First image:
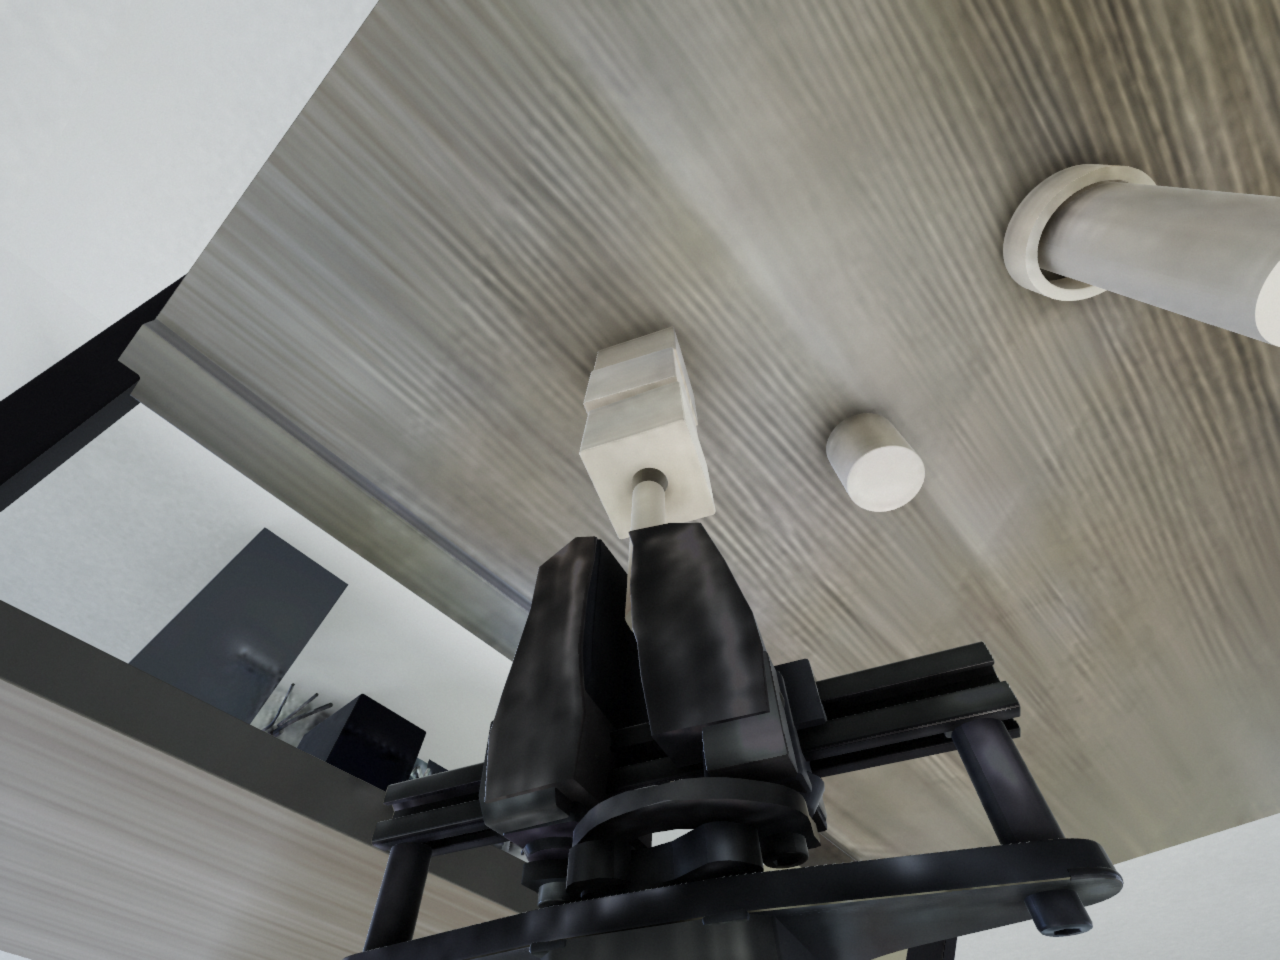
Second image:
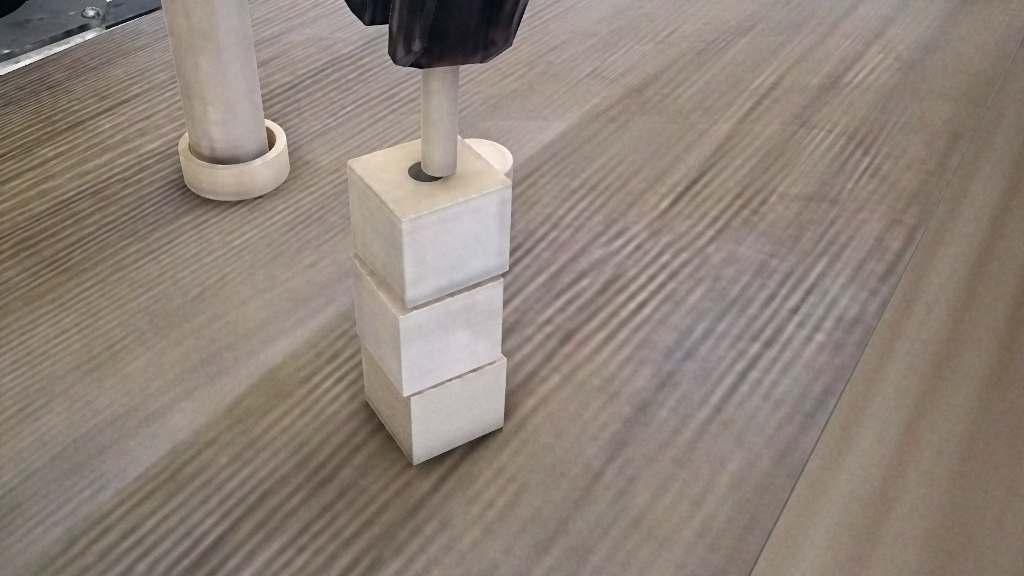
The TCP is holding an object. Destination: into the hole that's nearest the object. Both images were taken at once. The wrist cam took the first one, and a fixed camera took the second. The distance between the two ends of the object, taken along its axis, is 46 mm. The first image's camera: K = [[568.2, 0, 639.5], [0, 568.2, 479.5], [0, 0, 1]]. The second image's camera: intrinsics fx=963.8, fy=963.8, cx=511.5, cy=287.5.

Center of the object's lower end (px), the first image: (648, 493)
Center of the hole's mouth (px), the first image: (649, 483)
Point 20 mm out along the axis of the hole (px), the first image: (649, 526)
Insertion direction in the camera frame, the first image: [0.01, -0.51, 0.86]
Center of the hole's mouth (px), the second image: (427, 170)
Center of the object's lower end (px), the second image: (439, 167)
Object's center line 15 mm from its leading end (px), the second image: (439, 113)
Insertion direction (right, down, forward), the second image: [-0.04, 0.77, 0.63]
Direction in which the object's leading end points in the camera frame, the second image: [-0.06, 0.77, 0.64]
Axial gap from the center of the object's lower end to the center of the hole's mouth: 0.7 mm
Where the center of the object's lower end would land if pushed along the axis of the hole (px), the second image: (439, 170)
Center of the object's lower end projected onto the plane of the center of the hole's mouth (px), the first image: (648, 492)
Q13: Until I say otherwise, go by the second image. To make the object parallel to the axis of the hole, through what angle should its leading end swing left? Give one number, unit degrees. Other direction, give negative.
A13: -1.3
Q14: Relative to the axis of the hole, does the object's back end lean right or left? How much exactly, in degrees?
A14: 1.3° right
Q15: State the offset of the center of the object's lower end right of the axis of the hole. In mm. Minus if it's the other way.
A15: +2.9
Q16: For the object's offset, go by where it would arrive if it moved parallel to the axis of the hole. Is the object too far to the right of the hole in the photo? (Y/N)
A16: Y
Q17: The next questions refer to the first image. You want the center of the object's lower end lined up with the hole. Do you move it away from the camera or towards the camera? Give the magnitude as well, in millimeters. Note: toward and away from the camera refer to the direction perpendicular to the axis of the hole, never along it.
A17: 2.9 mm towards
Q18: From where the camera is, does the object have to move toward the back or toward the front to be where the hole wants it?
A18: front
